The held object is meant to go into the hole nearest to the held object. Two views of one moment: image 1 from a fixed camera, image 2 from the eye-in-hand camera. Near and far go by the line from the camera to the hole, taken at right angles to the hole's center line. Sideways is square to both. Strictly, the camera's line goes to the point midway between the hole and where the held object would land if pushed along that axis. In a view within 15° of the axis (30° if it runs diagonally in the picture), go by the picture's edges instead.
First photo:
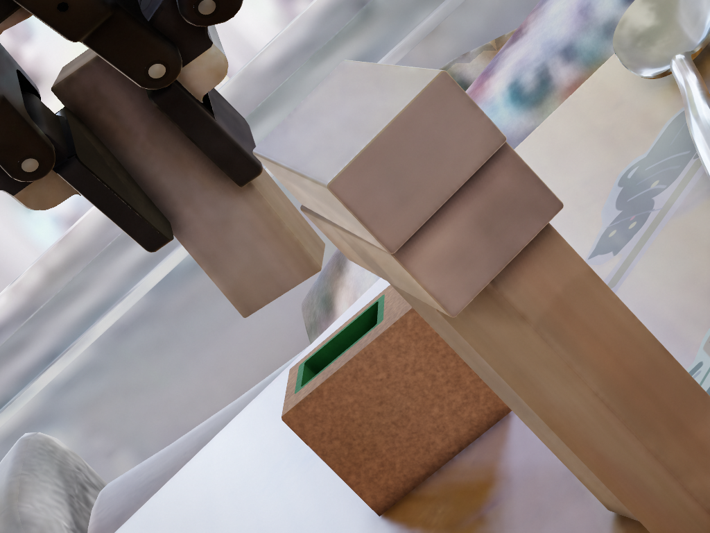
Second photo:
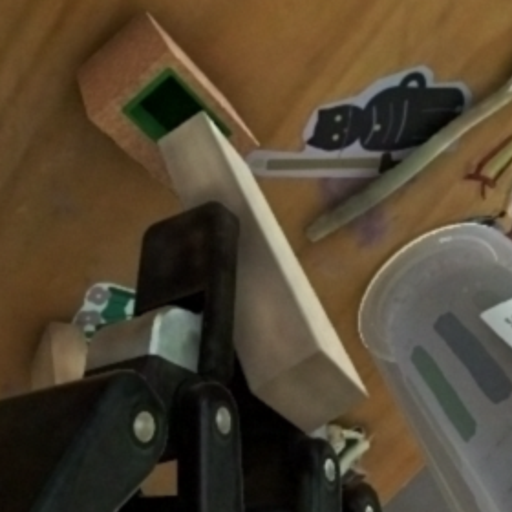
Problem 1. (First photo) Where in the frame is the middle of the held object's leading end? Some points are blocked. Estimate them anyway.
(285, 282)

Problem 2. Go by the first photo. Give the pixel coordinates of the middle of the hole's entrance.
(339, 343)

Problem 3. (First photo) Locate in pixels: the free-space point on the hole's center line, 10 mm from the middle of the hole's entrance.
(313, 316)

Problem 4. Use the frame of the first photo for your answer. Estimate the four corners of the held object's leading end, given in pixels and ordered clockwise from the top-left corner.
(250, 292), (326, 244), (322, 270), (244, 320)

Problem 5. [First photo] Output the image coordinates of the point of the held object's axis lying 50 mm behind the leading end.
(161, 131)

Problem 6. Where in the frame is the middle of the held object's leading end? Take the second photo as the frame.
(203, 153)

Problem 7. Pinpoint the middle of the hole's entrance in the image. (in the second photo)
(178, 122)

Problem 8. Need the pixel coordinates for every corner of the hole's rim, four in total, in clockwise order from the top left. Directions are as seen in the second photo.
(128, 111), (170, 74), (225, 132), (186, 166)

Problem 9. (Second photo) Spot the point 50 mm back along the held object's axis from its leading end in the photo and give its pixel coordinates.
(267, 292)

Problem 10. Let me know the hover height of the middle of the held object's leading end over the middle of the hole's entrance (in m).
0.0210 m

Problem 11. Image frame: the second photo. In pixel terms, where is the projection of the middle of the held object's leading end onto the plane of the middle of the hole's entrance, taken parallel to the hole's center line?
(184, 119)

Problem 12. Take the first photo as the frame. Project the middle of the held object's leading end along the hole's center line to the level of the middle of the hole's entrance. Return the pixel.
(342, 339)

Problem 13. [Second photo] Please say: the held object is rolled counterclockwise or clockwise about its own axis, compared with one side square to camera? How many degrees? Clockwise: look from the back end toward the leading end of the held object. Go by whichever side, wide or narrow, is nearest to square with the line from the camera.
counterclockwise, 12 deg

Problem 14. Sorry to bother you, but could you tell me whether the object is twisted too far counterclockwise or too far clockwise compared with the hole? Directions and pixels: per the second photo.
Clockwise

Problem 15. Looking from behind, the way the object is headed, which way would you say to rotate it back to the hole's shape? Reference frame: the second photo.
Counterclockwise.

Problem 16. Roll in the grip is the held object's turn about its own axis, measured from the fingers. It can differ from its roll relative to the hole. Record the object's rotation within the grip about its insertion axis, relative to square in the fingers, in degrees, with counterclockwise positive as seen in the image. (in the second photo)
-6°

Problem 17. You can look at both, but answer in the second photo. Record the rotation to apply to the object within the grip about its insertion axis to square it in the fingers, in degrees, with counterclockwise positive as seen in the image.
+6°

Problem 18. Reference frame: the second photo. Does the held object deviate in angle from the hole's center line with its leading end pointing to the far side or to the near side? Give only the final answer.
near side

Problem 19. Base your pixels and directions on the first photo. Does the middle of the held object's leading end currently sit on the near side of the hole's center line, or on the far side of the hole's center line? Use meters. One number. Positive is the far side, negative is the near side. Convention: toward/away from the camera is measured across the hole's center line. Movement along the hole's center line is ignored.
+0.0015

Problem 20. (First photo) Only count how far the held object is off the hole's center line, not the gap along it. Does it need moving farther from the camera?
No.
